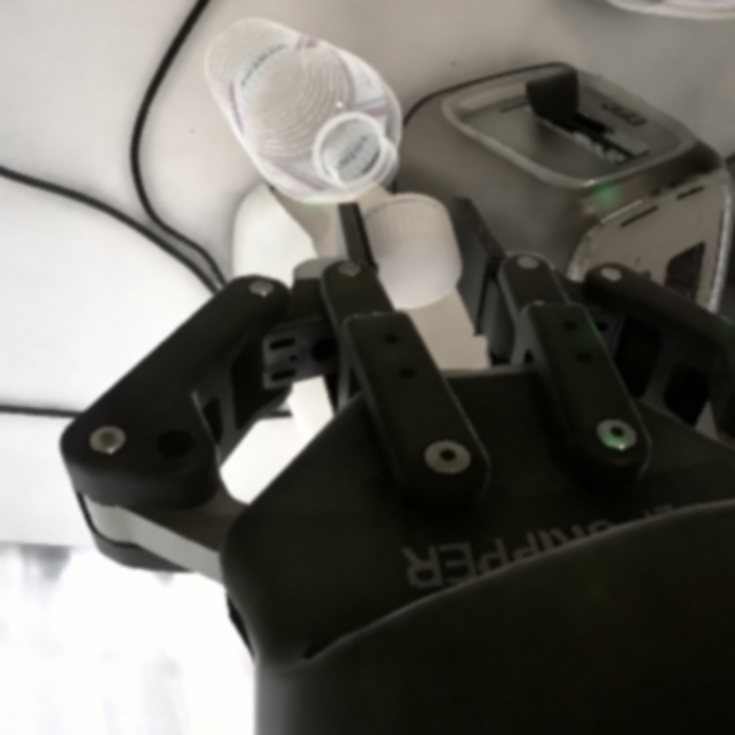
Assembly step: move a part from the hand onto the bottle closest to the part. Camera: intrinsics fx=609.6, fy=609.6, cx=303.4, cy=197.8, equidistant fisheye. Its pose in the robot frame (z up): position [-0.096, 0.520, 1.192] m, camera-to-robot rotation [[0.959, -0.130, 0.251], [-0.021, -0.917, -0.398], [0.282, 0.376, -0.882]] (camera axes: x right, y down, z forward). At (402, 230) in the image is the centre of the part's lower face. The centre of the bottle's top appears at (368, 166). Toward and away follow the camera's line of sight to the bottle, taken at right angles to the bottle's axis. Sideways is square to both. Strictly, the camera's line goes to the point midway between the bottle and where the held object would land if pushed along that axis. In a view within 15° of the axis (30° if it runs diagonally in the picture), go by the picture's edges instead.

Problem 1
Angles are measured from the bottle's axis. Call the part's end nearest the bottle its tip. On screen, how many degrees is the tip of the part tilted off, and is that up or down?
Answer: 23°, up
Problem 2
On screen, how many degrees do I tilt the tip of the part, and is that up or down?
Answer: 23°, down
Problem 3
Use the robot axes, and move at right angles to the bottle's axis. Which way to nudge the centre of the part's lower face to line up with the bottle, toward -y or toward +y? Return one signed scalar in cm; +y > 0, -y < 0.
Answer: 0.51
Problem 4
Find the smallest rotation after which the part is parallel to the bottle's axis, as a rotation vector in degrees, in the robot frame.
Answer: [-18, 14, 0]
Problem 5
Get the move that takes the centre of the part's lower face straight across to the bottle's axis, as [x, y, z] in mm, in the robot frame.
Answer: [4.8, 5.1, 0.0]
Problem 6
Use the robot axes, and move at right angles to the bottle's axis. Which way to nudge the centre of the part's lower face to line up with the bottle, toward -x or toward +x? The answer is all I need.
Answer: +x
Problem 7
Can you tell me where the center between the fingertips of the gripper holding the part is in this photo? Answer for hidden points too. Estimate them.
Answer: (401, 232)
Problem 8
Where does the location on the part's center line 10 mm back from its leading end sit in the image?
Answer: (408, 256)
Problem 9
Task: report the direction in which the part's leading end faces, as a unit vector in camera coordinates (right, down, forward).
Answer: [-0.04, -0.66, 0.75]
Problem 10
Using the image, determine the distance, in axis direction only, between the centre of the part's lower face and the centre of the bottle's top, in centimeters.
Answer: 3.83
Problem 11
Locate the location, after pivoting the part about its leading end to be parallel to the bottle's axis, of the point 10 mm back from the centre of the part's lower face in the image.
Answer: (418, 245)
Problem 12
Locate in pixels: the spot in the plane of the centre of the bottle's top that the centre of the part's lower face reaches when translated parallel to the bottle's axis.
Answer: (354, 182)
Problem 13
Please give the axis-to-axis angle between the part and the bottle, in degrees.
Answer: 23
